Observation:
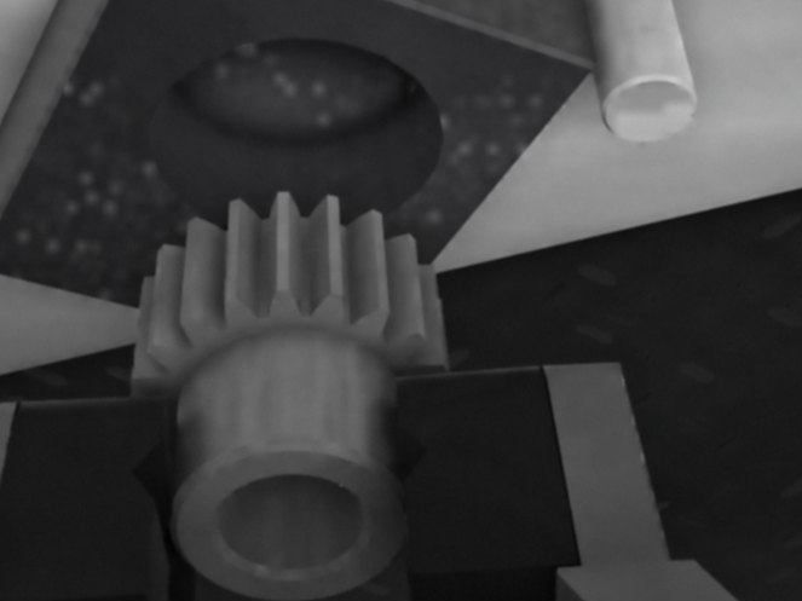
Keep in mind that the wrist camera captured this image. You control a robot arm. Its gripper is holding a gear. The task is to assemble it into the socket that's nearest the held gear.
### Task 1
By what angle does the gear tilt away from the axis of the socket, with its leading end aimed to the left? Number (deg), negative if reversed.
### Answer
0
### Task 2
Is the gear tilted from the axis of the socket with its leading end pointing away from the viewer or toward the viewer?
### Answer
away
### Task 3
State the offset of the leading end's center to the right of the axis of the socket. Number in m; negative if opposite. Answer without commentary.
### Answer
-0.0006
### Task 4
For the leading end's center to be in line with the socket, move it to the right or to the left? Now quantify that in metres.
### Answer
0.0006 m right
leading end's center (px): (291, 309)
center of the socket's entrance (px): (296, 143)
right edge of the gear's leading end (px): (440, 307)
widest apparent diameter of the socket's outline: 292 px
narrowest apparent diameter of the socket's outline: 196 px
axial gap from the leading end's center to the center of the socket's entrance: 0.0167 m
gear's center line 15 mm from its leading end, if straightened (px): (292, 488)
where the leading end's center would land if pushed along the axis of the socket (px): (290, 144)
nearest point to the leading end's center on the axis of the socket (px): (298, 308)
